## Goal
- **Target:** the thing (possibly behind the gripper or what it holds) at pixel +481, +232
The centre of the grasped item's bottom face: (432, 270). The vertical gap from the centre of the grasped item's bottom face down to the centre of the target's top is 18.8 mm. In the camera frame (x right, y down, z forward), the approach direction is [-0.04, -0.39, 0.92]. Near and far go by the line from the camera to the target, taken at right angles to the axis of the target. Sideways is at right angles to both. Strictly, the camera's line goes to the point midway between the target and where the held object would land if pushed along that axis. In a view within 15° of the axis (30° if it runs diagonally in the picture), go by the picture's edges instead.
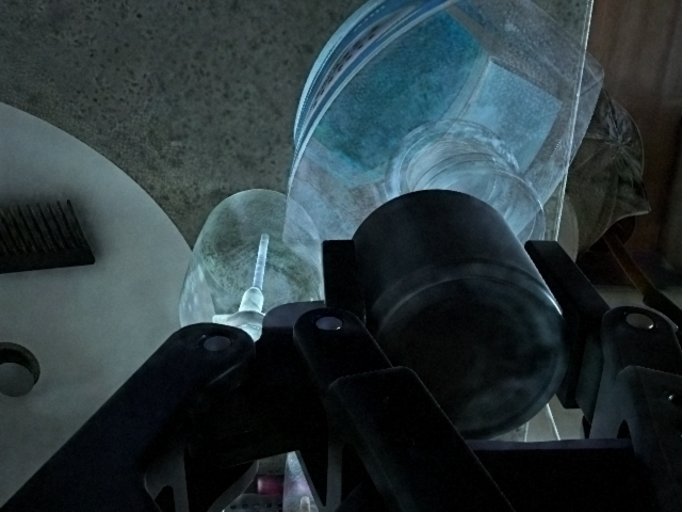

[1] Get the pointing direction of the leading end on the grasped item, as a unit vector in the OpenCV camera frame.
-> [-0.04, -0.38, 0.92]
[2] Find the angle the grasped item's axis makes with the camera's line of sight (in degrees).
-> 25
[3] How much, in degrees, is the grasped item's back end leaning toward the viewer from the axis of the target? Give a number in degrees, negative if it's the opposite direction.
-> 0
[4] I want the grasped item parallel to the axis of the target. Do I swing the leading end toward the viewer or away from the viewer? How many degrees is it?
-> 0°
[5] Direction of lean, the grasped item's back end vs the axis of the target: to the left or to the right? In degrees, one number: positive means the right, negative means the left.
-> 0
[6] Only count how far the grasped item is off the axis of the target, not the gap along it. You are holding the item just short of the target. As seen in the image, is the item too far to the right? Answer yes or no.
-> No
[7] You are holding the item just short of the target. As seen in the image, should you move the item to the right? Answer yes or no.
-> Yes
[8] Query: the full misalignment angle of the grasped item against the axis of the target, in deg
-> 0
